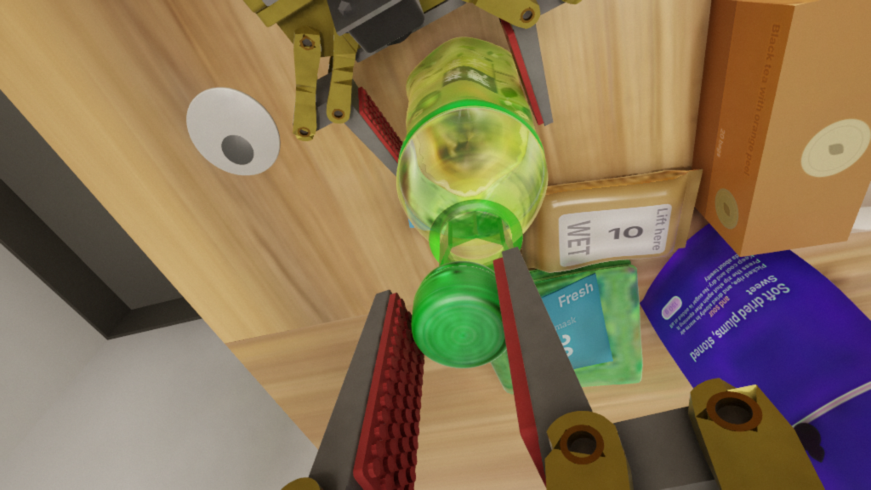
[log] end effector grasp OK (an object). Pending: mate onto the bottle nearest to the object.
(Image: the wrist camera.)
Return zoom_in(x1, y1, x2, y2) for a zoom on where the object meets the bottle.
zoom_in(350, 180, 540, 370)
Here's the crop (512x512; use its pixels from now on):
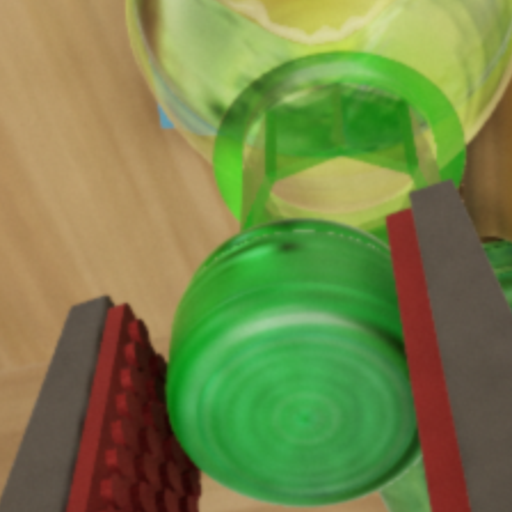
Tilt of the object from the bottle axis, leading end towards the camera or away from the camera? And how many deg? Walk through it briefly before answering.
Leading end at (300, 317)
10 mm back along its center line: (303, 373)
If it were straight, that would be at (302, 380)
The difference has a component of 6.2 px towards the camera
At about 6.48 px/mm, that's 6.2 / 6.48 = 1.0 mm
Its rear end leans asin(1.0 / 10) = 6° that way, so its leading end points away from the camera
So: away, 6°
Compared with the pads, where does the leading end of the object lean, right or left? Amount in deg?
0°
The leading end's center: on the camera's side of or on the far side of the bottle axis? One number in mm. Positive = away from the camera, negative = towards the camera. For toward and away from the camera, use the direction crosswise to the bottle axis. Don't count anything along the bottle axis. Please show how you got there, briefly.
Leading end at (300, 317), bottle at (343, 230)
Gap along the axis ≈ 7.3 mm
Pushed straight on, it lands at (299, 276)
Its miss has a component of 43.6 px away from the camera
Scale that way ≈ 6.43 px/mm
Offset = 43.6 / 6.43 = 6.8 mm
So: 6.8
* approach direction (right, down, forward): [0.03, -0.59, 0.81]
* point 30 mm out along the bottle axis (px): (358, 425)
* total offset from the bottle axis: 8.8 mm
